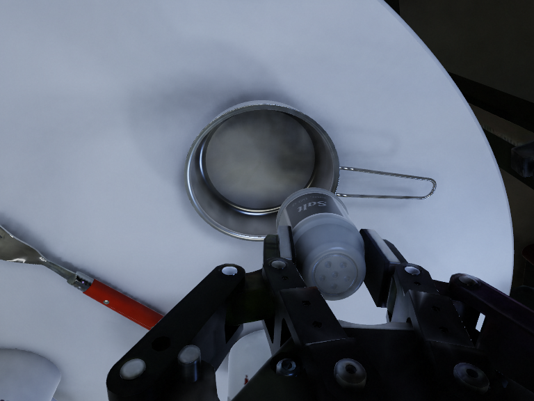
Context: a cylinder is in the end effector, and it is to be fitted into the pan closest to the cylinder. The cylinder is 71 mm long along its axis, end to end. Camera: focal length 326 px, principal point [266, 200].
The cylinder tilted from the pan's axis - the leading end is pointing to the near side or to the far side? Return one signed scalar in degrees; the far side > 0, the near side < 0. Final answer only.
19
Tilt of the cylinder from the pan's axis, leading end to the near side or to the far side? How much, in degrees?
far side, 19°
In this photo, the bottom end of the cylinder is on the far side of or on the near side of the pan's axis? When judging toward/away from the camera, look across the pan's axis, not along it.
far side
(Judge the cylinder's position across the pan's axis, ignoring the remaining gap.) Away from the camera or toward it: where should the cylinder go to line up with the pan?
Toward it
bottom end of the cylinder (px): [311, 222]
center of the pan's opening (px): [263, 181]
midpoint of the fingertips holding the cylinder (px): [322, 243]
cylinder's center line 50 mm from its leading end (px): [326, 254]
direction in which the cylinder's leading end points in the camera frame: [-0.01, -0.25, 0.97]
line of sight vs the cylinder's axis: 20°
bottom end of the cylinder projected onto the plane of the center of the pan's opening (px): [307, 208]
